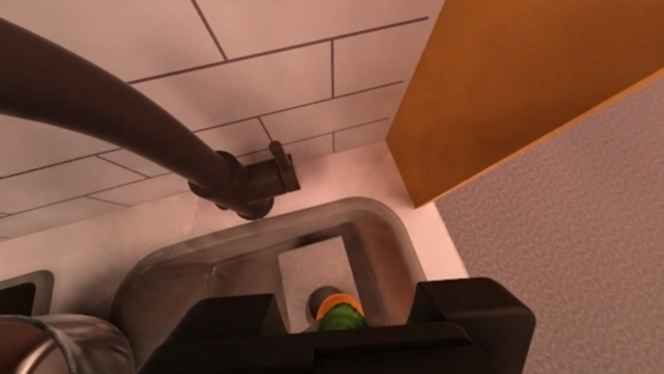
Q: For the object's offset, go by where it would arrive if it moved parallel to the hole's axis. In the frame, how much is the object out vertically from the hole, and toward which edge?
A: 4.2 mm, toward the bottom edge

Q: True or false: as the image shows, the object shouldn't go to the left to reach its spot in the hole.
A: False

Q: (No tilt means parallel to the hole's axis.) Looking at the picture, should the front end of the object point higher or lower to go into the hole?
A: higher

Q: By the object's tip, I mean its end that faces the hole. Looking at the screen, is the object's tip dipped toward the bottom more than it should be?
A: Yes
